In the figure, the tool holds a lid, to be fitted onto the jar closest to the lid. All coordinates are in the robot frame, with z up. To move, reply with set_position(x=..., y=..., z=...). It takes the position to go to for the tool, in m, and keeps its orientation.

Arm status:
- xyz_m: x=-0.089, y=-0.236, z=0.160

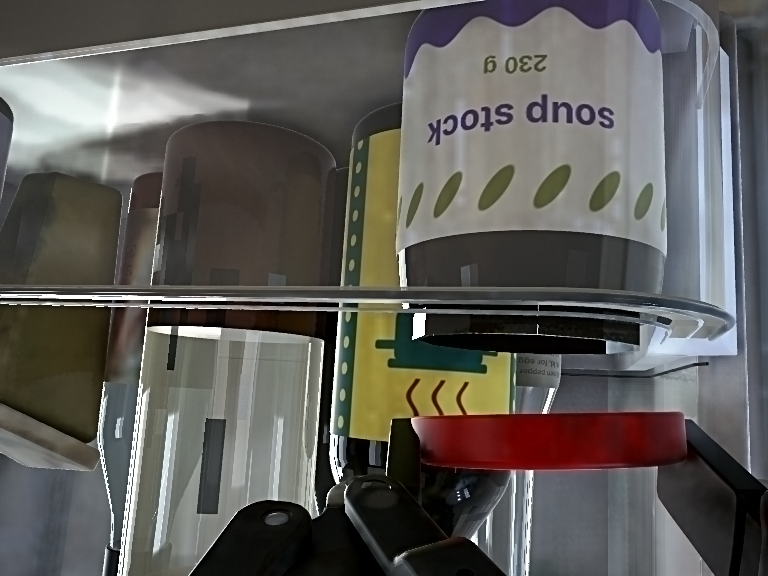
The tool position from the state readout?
x=-0.089, y=-0.236, z=0.160
